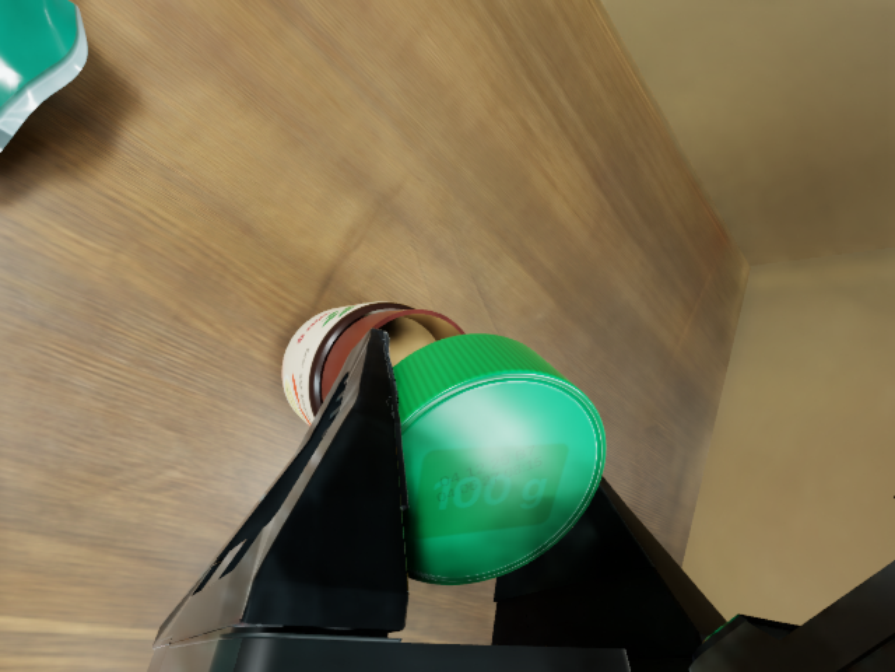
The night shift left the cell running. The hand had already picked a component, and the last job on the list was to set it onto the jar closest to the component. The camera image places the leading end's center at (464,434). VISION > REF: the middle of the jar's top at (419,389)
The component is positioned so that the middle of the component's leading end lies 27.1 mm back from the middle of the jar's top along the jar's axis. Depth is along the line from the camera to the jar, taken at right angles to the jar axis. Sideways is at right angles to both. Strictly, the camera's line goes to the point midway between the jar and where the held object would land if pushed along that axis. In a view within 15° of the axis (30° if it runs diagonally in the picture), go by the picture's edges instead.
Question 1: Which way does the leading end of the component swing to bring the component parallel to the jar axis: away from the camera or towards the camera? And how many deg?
towards, 9°

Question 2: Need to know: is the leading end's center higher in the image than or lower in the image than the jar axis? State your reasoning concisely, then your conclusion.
Leading end at (464,434), jar at (419,389)
Gap along the axis ≈ 27.1 mm
Pushed straight on, it lands at (420,417)
Its miss has a component of 26.8 px down in the image
Scale that way ≈ 2.74 px/mm
Offset = 26.8 / 2.74 = 9.8 mm
=> lower

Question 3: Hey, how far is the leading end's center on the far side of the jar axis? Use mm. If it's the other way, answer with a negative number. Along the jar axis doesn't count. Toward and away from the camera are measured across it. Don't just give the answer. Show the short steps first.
Leading end at (464,434), jar at (419,389)
Gap along the axis ≈ 27.1 mm
Pushed straight on, it lands at (420,417)
Its miss has a component of 9.6 px away from the camera
Scale that way ≈ 2.27 px/mm
Offset = 9.6 / 2.27 = 4.2 mm
=> 4.2

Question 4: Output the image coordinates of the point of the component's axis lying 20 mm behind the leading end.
(488,478)

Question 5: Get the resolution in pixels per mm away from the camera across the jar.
2.3

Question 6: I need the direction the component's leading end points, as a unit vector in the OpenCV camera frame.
[-0.28, -0.35, 0.90]

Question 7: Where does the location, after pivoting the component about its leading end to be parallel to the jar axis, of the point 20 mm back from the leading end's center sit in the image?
(509,452)
